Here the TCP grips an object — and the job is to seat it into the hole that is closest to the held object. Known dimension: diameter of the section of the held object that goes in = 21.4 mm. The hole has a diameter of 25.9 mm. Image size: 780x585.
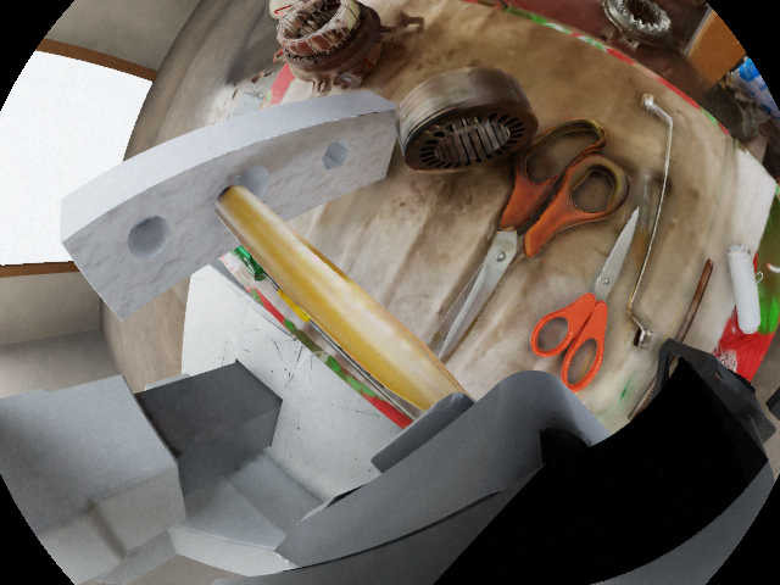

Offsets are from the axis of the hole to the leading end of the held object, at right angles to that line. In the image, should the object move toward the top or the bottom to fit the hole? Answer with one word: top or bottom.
top
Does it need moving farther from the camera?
Yes.
